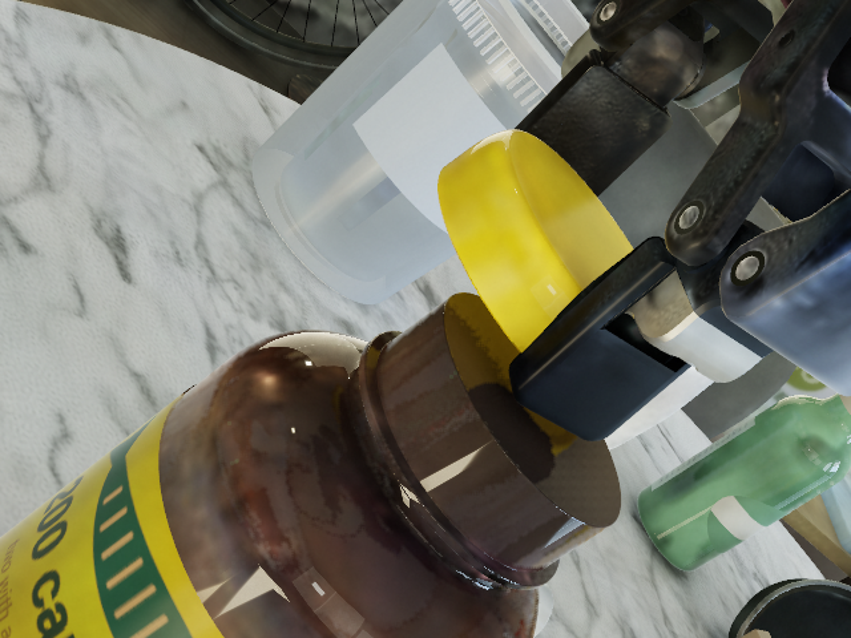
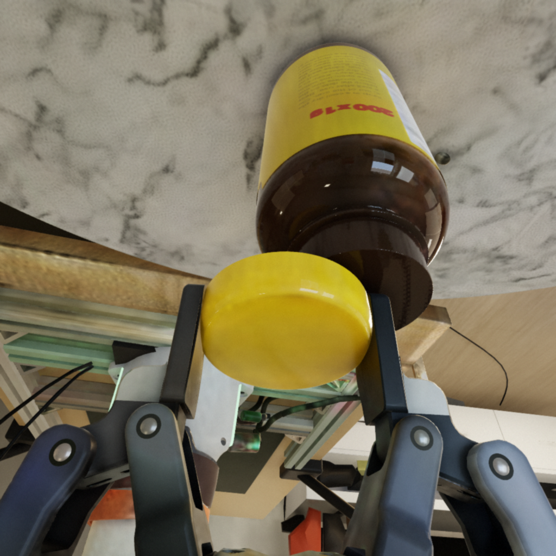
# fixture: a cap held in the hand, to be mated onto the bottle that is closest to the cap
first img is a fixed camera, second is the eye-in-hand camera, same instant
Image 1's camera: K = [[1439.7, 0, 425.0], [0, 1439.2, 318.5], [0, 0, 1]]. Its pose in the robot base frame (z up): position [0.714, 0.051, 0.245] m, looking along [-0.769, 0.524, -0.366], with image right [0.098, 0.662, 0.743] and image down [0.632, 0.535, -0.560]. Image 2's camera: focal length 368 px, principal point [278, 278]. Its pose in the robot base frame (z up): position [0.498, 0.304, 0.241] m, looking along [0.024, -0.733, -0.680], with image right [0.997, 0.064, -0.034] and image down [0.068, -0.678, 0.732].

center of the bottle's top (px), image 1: [535, 405]
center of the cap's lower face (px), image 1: [531, 289]
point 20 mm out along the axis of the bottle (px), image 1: [625, 342]
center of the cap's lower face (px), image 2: [285, 313]
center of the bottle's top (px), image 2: [359, 300]
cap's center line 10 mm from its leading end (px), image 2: [284, 337]
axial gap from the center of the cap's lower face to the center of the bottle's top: 5.9 mm
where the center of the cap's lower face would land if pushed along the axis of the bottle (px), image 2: [285, 299]
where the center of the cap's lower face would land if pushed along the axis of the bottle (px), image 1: [507, 306]
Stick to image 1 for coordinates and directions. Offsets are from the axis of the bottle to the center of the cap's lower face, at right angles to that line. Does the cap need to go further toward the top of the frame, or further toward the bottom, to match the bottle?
Further toward the bottom
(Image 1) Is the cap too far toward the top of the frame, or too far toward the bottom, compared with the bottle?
Too far toward the top
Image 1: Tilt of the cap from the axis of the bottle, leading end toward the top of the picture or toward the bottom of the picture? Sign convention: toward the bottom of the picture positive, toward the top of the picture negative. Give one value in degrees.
-2.2
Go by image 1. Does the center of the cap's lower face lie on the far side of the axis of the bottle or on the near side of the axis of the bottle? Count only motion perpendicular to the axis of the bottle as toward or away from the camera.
far side
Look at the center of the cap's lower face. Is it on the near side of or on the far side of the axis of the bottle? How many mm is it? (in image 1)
19.2 mm to the far side
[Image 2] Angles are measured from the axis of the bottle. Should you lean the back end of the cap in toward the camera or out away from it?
away
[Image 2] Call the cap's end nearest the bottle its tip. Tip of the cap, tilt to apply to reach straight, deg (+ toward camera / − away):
2.0°
